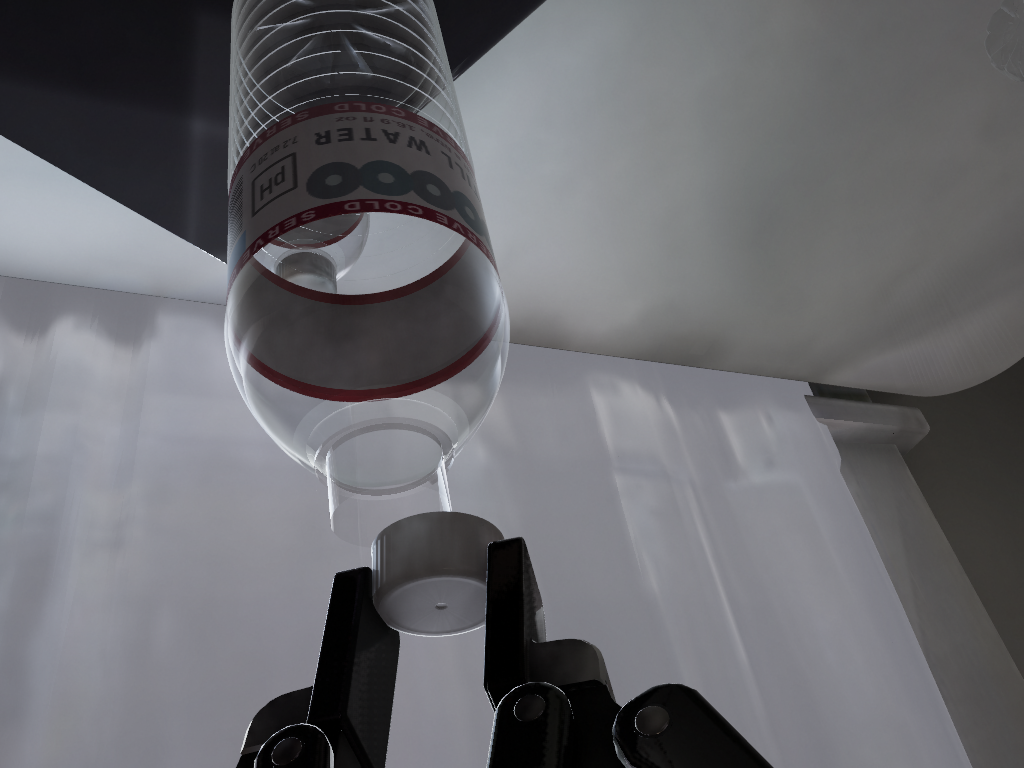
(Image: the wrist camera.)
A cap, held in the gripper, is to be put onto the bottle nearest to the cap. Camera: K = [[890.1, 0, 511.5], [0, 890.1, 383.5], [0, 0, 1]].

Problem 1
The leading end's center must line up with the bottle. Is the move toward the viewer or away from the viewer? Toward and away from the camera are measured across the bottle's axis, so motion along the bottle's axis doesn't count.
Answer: Toward
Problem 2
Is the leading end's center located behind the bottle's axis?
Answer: Yes
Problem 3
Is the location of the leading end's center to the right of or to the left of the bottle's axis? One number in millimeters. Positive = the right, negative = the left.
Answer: 9
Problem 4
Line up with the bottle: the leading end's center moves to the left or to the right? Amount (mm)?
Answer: Left, 9 mm
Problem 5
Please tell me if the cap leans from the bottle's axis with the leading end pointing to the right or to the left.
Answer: Right
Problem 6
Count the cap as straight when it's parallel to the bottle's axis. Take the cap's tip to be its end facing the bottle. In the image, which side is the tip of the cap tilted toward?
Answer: Right
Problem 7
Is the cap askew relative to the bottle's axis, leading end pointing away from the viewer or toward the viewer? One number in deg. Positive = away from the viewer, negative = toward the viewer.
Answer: 4
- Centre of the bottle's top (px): (385, 464)
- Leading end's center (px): (438, 549)
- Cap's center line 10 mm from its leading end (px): (440, 593)
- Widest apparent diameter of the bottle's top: 141 px
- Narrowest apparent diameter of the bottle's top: 79 px
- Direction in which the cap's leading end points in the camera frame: [-0.10, -0.73, 0.67]
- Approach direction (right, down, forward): [-0.18, -0.77, 0.62]
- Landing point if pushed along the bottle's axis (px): (429, 486)
